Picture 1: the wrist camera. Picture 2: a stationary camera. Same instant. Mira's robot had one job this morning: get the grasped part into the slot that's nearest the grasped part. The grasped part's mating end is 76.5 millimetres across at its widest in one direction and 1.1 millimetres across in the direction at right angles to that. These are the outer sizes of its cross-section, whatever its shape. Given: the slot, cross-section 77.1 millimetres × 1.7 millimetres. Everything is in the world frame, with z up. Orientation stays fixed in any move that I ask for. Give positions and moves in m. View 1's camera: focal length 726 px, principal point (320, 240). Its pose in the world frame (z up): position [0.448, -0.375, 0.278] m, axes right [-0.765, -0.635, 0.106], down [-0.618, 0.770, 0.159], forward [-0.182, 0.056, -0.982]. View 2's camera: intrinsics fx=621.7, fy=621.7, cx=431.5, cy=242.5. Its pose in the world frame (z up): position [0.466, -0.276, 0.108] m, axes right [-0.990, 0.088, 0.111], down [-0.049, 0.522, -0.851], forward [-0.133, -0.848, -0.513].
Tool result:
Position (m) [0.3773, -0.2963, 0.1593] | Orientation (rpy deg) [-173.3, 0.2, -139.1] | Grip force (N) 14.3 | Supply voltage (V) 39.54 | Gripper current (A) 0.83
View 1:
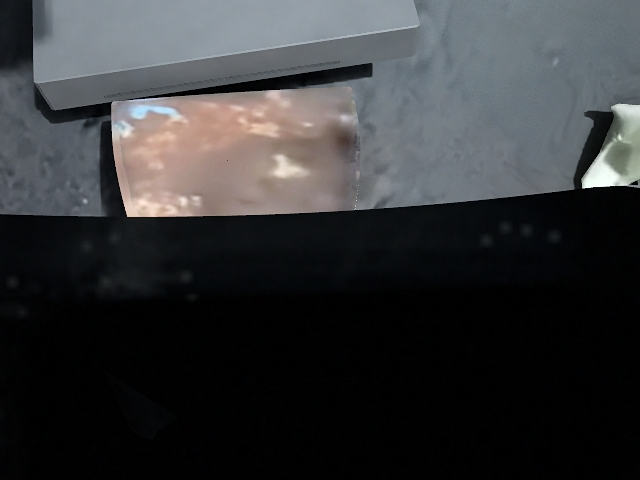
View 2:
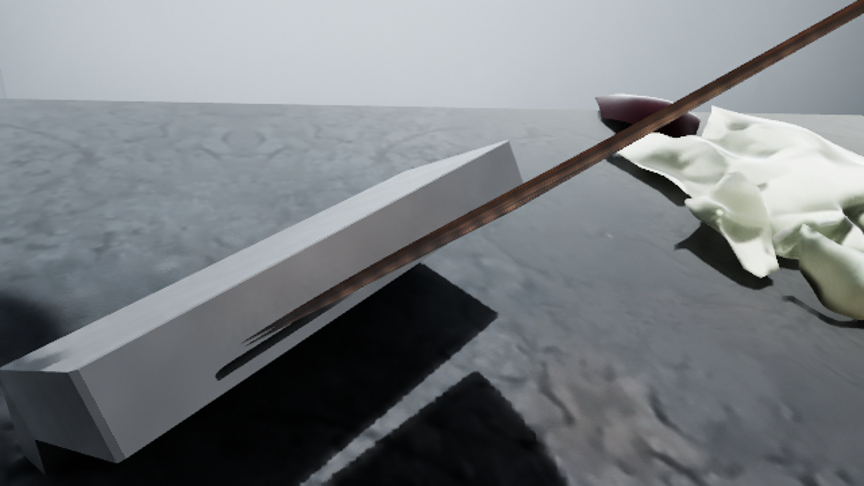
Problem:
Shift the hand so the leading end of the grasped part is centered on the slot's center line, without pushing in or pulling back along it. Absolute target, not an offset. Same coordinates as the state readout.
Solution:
[0.3789, -0.2940, 0.1587]
